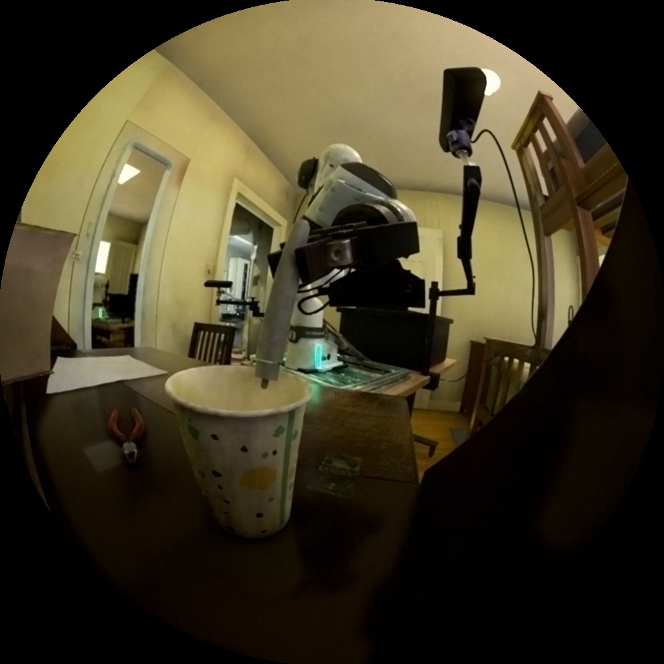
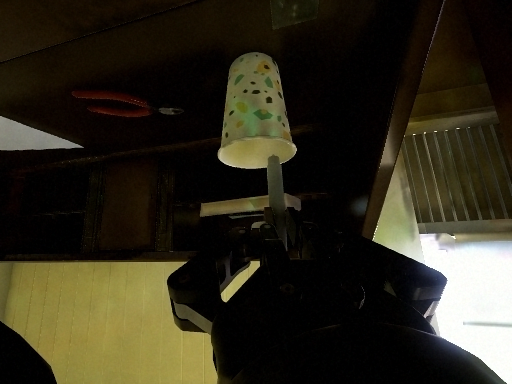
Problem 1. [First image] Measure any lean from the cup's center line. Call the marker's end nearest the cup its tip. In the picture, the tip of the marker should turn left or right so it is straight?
right
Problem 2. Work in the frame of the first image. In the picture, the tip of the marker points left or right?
left
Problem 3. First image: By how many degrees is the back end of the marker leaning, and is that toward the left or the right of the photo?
9.2°, toward the right.
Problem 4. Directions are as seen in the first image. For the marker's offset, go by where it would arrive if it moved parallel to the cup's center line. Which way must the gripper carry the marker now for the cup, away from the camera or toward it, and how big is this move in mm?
Away from the camera, 11 mm.
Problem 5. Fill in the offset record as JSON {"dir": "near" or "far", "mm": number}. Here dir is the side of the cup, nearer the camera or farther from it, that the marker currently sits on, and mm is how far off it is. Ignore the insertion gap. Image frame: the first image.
{"dir": "near", "mm": 11}
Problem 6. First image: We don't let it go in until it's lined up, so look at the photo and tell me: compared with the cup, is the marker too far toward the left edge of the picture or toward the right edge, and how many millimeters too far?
Toward the right edge, 15 mm
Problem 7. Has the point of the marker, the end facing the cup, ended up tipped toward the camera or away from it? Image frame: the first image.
Toward the camera
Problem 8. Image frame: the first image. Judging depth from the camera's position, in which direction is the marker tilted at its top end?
Away from the camera's position
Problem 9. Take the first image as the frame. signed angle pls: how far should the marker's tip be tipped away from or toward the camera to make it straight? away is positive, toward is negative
+11.3°
